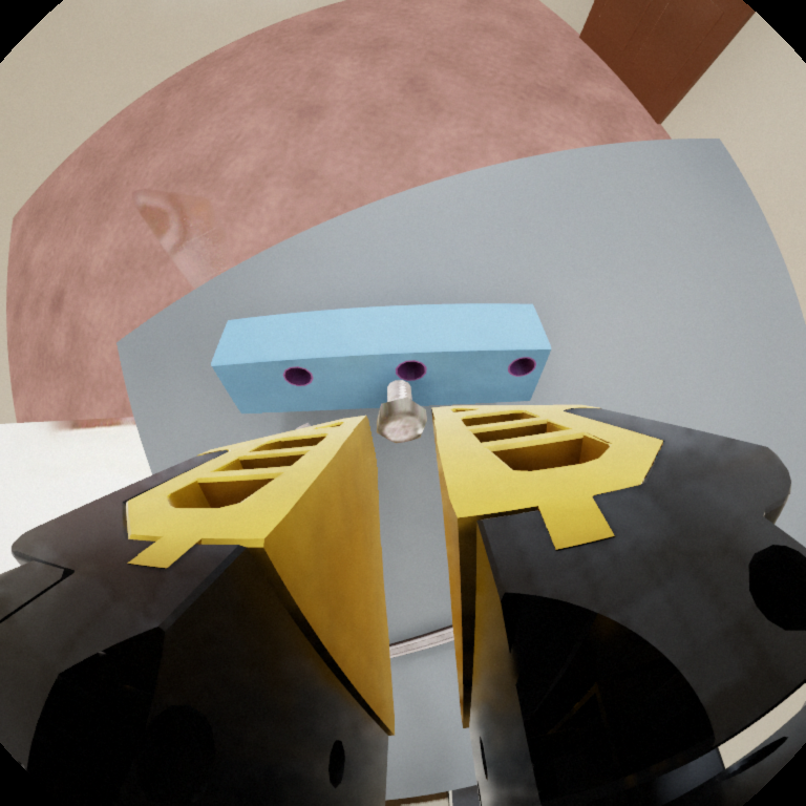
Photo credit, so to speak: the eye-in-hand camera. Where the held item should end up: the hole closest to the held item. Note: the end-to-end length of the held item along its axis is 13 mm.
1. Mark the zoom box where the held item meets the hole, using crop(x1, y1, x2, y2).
crop(330, 350, 440, 460)
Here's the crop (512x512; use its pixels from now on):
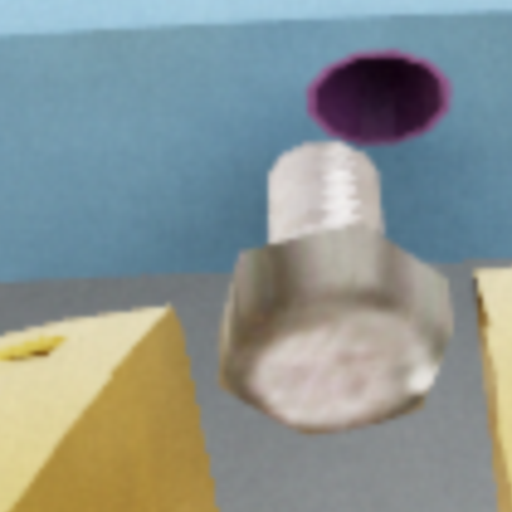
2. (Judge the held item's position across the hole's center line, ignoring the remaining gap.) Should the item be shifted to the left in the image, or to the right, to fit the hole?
It should be shifted to the right.
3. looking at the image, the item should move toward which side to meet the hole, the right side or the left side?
the right side
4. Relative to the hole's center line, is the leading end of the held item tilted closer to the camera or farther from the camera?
farther
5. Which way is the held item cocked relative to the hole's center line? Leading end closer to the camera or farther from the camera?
farther
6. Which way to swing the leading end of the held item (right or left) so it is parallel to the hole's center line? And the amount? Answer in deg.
right, 1.1 degrees
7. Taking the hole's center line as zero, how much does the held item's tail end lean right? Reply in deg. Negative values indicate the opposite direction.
1.1
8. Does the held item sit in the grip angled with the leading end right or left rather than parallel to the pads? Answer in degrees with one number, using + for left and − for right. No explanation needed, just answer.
-0.1
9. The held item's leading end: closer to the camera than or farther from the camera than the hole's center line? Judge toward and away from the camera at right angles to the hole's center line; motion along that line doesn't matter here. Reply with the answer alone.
farther
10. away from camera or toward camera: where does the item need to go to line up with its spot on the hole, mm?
toward camera, 3.6 mm
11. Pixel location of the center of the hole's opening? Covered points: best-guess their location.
[379, 99]
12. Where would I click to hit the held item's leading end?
[323, 185]
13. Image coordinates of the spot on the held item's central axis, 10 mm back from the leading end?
[332, 322]
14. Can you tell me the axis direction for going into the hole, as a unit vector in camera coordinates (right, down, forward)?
[-0.04, -0.81, 0.58]
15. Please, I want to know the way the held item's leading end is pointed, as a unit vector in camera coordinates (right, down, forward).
[-0.05, -0.69, 0.72]
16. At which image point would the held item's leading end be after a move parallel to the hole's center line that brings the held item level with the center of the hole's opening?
[321, 146]
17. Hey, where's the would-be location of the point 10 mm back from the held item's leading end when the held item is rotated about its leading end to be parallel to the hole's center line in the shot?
[329, 345]
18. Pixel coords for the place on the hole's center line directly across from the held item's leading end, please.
[381, 138]
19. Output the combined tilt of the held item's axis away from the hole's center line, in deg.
10.5 degrees
